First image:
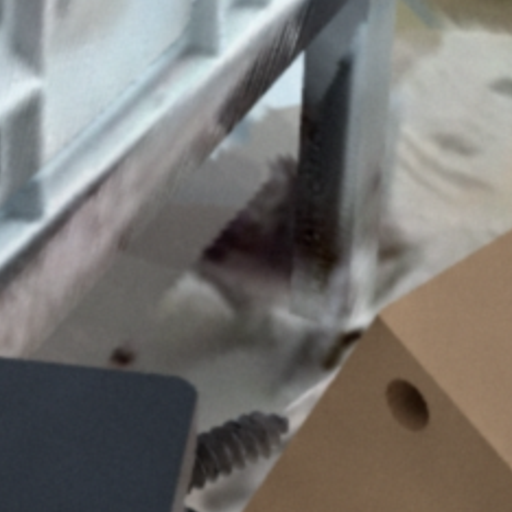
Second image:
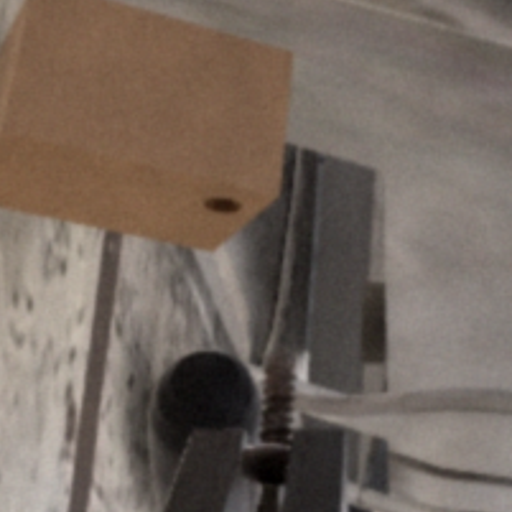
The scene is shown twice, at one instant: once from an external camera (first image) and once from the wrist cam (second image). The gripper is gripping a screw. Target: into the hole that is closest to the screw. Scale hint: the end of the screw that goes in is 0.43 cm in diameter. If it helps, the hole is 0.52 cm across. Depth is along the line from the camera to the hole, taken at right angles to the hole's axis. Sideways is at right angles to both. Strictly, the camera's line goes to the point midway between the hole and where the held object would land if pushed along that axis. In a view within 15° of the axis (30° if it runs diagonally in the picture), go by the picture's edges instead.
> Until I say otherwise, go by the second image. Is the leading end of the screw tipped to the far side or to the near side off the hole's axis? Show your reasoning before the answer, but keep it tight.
If it were straight, the screw would be seen about 74° from end-on
It's seen about 67° from end-on
Its tail end leans 74 - 67 = 7° to the near side, so its leading end points to the far side
=> Far side
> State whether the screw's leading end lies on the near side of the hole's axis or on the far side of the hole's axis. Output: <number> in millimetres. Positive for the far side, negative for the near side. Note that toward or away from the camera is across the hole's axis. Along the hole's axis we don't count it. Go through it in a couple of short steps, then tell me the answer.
The second image: leading end at (281, 349), hole at (222, 205)
The first image: leading end at (285, 422), hole at (407, 405)
Let g be the gap along the axis, d the offset away from the second image's camera, and s the offset to the right in the second image
s ≈ 9.9 mm
In the second image it looks 17.8 mm out along the axis: 0.93 g + 0.37 d - 0.01 s = 17.8
In the first image it looks -4.3 mm across the axis (down is positive): 0.84 d - 0.55 s = -4.3
Solving: g = 18.7 mm, d = 1.4 mm
=> +1.4
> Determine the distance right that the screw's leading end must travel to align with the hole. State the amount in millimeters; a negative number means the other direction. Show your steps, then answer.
Leading end at (281, 349), hole at (222, 205)
Gap along the axis ≈ 18.8 mm
Pushed straight in, it lands at (293, 215)
Its miss has a component of 72.1 px right
Scale that way ≈ 7.32 px/mm
Offset = 72.1 / 7.32 = 9.8 mm
=> -9.8
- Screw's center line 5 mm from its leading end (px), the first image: (239, 443)
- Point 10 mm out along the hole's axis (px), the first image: (331, 453)
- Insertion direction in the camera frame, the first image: [0.70, -0.41, 0.58]
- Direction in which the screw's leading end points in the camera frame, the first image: [0.79, -0.33, 0.51]
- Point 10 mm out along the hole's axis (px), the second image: (213, 275)
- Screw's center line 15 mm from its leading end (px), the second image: (272, 464)
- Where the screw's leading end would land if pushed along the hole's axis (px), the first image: (433, 330)
